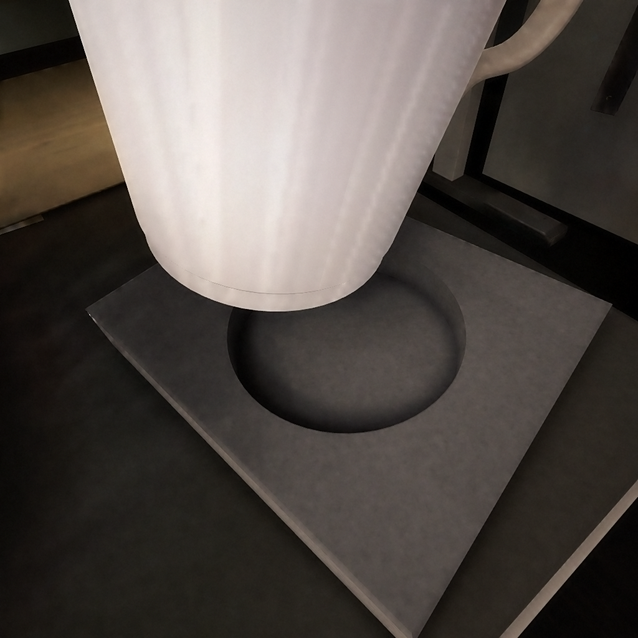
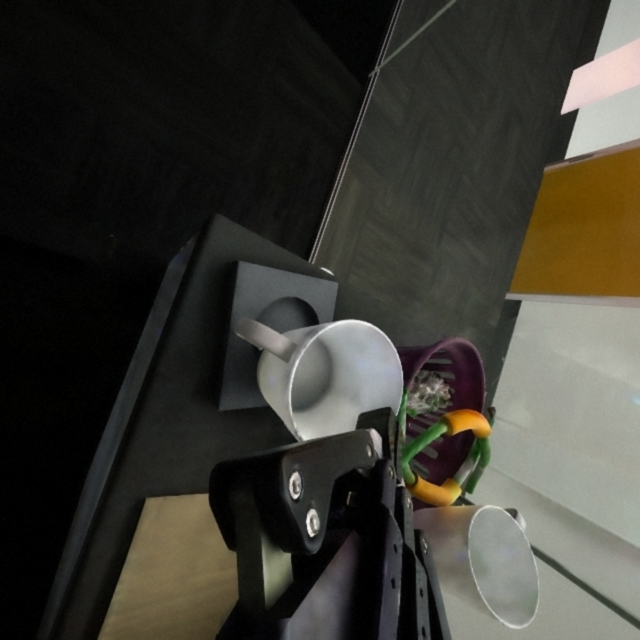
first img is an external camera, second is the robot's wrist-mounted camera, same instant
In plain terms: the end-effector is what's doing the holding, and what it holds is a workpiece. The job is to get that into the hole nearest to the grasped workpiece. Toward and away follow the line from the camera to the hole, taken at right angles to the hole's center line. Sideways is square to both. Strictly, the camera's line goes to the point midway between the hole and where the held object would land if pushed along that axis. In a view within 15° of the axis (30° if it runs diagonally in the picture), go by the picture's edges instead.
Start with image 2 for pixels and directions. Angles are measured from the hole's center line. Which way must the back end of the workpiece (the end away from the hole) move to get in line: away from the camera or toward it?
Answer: Away from the camera
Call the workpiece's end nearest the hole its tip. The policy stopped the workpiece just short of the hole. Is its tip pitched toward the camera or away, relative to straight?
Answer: Its tip is pitched away from the camera.
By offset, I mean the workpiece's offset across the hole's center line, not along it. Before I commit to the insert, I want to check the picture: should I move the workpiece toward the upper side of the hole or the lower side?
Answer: Move it toward the upper side in the picture.
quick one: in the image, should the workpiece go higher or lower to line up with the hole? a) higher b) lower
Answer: a
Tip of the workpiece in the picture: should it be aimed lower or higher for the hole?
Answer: higher
